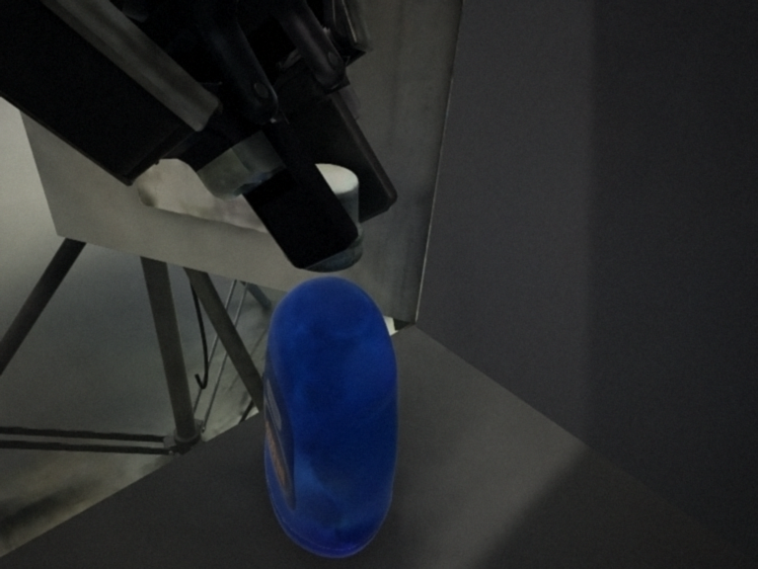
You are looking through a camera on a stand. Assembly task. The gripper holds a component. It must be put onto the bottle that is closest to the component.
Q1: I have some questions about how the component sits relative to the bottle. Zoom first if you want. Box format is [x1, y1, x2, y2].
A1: [240, 140, 450, 350]
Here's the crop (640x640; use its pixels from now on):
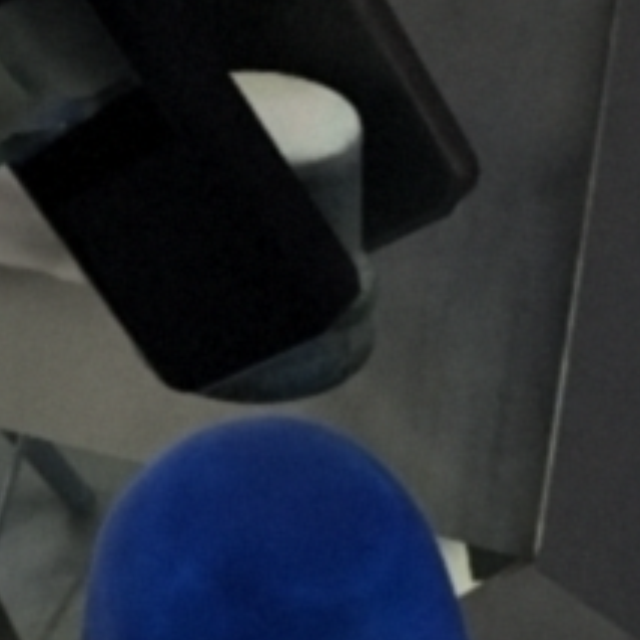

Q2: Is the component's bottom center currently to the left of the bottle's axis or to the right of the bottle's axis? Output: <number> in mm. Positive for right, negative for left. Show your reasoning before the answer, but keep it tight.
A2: Bottom at (252, 333), bottle at (279, 463)
Gap along the axis ≈ 14.8 mm
Pushed straight on, it lands at (249, 448)
Its miss has a component of 30.5 px left
Scale that way ≈ 9.29 px/mm
Offset = 30.5 / 9.29 = 3.3 mm
Final answer: -3.3

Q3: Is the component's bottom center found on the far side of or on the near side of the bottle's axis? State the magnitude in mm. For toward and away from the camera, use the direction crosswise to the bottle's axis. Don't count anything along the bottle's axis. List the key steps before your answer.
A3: Bottom at (252, 333), bottle at (279, 463)
Gap along the axis ≈ 14.8 mm
Pushed straight on, it lands at (249, 448)
Its miss has a component of 14.3 px to the far side
Scale that way ≈ 5.59 px/mm
Offset = 14.3 / 5.59 = 2.6 mm
Final answer: 2.6 mm to the far side

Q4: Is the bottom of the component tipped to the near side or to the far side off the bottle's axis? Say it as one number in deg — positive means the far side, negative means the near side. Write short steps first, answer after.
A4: Bottom at (252, 333)
20 mm back along its center line: (258, 160)
If it were straight, that would be at (256, 158)
The difference has a component of 1.9 px to the near side
At about 4.81 px/mm, that's 1.9 / 4.81 = 0.4 mm
Its rear end leans asin(0.4 / 20) = 1° that way, so its bottom points to the far side
Final answer: 1
